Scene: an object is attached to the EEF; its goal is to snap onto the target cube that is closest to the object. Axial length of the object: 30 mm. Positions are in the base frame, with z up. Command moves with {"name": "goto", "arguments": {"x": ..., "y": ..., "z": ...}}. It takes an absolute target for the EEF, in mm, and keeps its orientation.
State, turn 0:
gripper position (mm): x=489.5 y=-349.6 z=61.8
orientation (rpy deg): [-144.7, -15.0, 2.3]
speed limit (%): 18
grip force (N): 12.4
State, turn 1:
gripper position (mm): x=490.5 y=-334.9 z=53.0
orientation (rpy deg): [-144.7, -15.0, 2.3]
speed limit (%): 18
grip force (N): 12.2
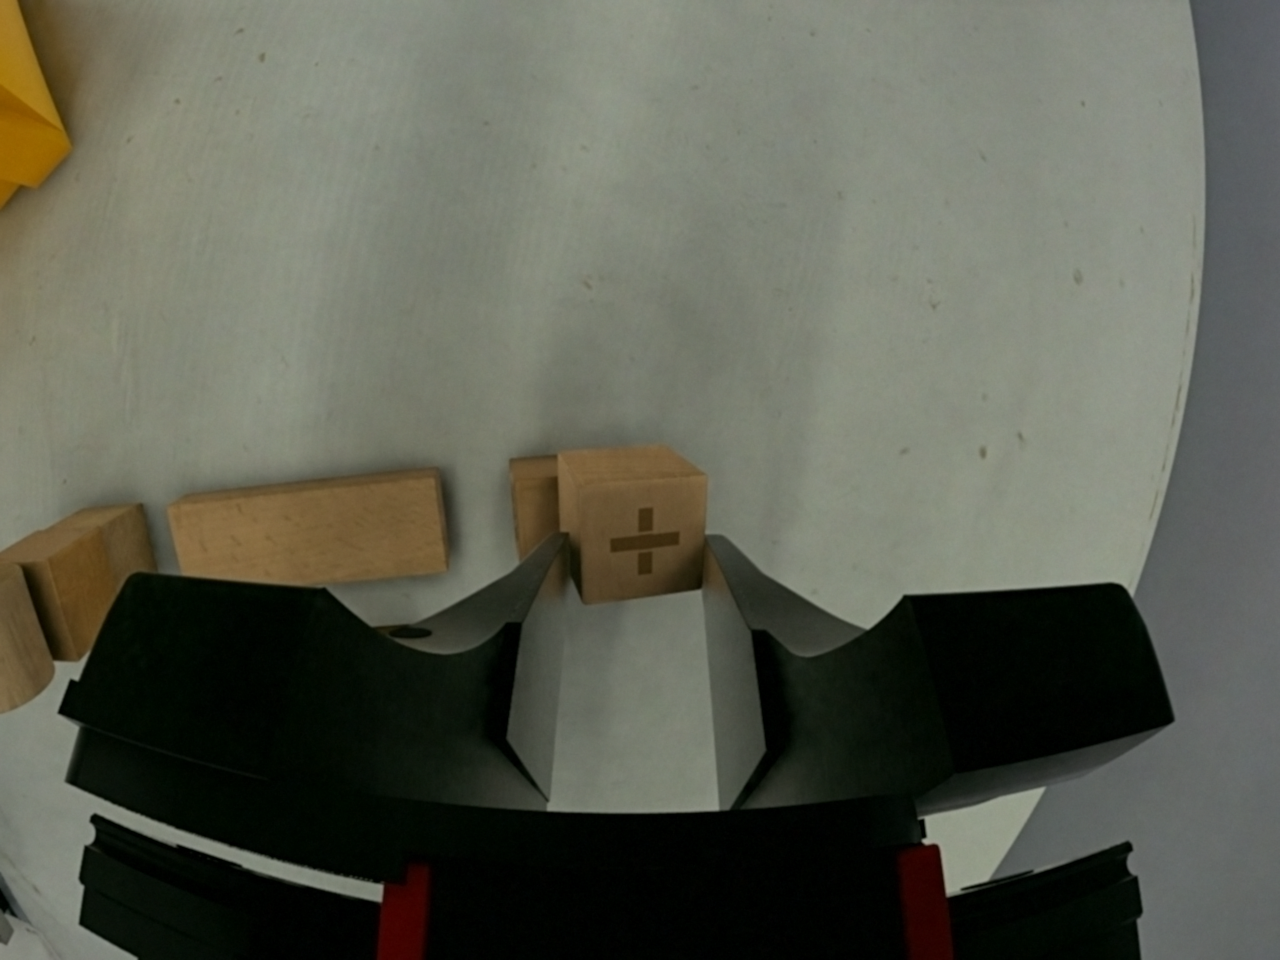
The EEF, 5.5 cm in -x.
{"name": "goto", "arguments": {"x": 435.5, "y": -334.9, "z": 53.0}}

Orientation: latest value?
[-144.7, -15.0, 2.3]
